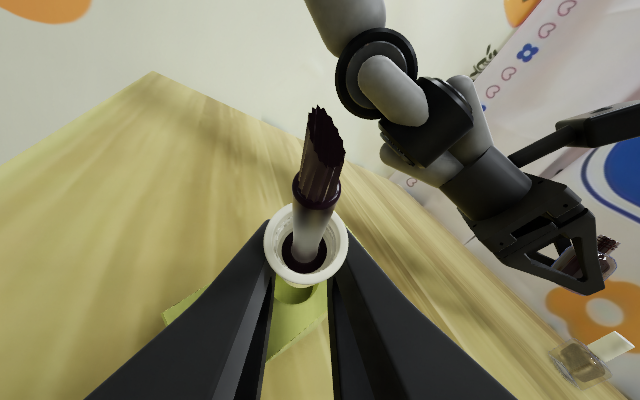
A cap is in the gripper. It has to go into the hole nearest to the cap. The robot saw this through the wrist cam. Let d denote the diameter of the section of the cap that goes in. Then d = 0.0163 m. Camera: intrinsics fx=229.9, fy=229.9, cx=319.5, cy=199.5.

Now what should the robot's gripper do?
Tilt the cap's rear end 3 deg to the right and 6 deg toward the top of the picture, pivoting on its leading end. Move the cap 2.2 mm to the left and 2.4 mm toward the bottom of the picture. Then push it straight in.
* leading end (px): (301, 264)
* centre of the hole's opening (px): (293, 275)
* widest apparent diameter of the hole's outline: 55 px
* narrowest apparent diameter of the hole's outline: 53 px
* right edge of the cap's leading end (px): (323, 265)
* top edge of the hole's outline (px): (295, 249)
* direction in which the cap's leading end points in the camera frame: [-0.10, 0.38, 0.92]

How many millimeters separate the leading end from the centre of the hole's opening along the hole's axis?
Can't tell exactly from nearly end-on: roughly 3 to 14 mm. A look from the side would help.
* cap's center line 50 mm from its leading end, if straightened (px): (325, 198)
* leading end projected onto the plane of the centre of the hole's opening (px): (299, 269)
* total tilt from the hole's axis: 7 deg
